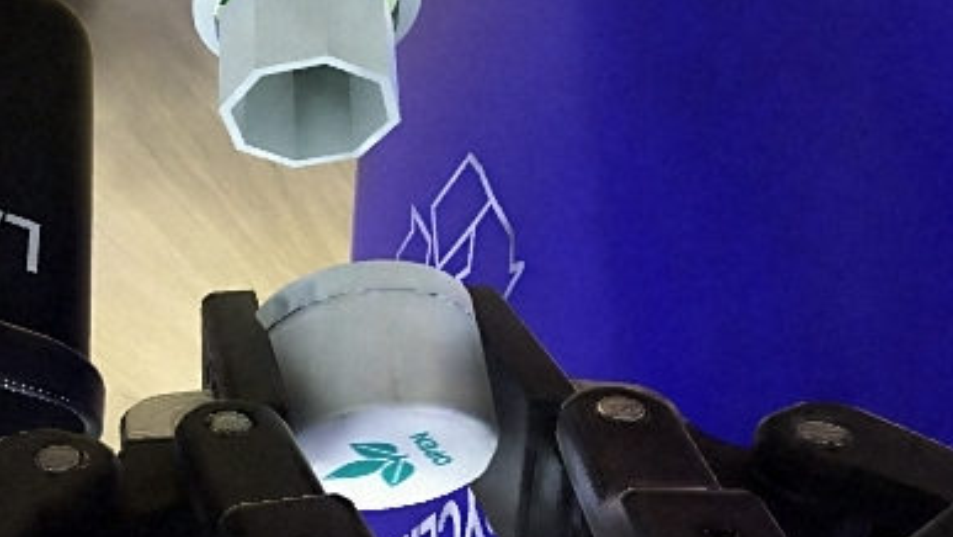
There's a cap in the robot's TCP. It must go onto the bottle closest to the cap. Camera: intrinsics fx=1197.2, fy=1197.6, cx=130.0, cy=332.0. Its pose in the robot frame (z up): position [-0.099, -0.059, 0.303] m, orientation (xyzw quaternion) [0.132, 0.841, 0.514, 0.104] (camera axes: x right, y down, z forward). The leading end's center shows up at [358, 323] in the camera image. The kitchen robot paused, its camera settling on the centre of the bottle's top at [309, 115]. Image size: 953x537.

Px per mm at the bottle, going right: 7.5
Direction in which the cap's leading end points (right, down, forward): [-0.03, -0.84, 0.54]
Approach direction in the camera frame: [0.04, -0.89, 0.45]
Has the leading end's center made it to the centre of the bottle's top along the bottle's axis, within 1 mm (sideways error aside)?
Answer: No
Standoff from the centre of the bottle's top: 25 mm
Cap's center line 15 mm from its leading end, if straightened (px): [363, 427]
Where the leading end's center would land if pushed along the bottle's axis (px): [350, 166]
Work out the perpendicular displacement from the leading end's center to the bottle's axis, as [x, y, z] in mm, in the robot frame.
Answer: [3.2, -13.2, 0.0]
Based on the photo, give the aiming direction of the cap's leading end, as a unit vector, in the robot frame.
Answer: [0.10, 0.08, -0.99]
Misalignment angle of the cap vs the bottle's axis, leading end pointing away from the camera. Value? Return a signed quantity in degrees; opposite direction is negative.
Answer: 5
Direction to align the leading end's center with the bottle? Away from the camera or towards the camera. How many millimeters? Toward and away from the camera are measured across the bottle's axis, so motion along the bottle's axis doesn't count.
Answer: 13 mm towards
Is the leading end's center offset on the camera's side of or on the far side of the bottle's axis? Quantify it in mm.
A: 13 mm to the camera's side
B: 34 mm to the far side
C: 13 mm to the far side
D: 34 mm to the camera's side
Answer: C
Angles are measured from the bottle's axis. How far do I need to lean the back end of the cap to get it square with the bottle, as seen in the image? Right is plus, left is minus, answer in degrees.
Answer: -5°
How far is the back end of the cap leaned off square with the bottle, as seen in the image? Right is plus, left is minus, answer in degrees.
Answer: 5°
